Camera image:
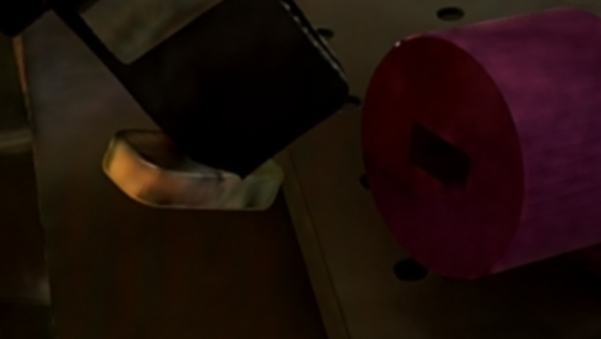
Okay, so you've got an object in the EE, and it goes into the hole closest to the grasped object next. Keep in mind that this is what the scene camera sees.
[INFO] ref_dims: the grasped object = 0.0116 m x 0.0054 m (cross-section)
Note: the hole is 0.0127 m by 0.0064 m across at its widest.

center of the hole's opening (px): [438, 158]
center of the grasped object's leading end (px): [262, 173]
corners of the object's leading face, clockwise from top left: [248, 137], [292, 175], [276, 209], [233, 170]
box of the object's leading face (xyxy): [233, 137, 292, 209]
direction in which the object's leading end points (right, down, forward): [0.74, 0.03, 0.68]
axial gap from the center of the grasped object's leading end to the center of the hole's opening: 27.2 mm
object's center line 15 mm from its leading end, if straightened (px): [170, 194]
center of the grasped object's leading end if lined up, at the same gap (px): [284, 194]
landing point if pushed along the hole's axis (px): [415, 138]
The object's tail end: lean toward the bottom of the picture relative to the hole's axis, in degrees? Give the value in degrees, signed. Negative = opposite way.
-11
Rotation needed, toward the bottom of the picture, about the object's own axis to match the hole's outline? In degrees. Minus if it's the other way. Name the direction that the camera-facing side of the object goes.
-7
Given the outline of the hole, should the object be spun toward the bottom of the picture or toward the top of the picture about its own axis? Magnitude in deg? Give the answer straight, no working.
7 deg up
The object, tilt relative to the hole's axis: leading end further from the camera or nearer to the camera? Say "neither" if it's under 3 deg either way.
further
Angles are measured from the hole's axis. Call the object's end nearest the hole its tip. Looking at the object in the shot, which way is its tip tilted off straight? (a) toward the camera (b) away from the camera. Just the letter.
b
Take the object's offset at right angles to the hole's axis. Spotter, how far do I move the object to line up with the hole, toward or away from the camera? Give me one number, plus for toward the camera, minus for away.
+3.9 mm
